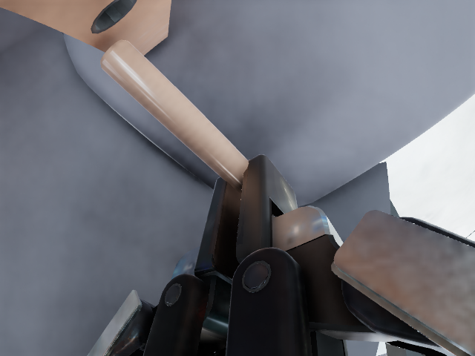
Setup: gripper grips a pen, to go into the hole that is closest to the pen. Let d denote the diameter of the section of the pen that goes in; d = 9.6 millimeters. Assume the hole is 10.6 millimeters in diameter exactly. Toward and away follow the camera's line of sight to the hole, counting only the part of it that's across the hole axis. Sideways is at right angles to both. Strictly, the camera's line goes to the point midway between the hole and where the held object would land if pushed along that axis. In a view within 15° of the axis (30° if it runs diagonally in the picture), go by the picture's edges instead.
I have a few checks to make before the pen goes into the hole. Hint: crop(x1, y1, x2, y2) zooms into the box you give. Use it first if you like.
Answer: crop(50, 0, 230, 180)
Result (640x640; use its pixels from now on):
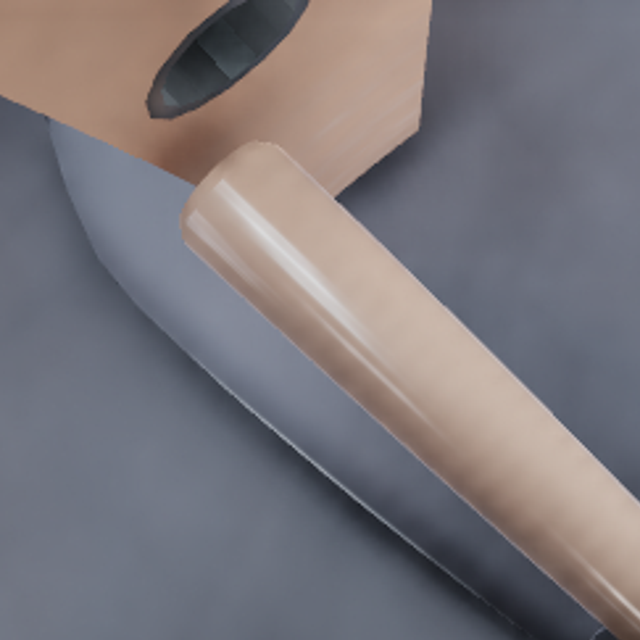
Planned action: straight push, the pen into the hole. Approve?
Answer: No. Swing the pen's rear end 5° left, pivoting on its leading end. Move the pen 6.3 mm right and 7.6 mm to the near side. Then guide it straight in.
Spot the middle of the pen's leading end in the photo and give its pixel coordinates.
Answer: (218, 182)
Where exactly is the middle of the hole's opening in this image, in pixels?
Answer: (229, 48)
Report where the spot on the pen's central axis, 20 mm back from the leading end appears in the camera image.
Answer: (405, 360)
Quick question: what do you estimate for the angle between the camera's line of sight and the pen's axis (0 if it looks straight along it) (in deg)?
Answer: 75
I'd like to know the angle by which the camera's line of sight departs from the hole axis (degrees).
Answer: 68
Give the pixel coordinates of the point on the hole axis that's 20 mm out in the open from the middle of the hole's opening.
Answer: (417, 264)
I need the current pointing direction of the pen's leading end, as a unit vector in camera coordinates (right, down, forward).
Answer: [-0.62, -0.58, -0.53]
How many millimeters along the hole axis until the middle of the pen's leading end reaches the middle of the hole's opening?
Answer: 4.8 mm
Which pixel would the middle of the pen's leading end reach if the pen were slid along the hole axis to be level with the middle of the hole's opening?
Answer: (180, 138)
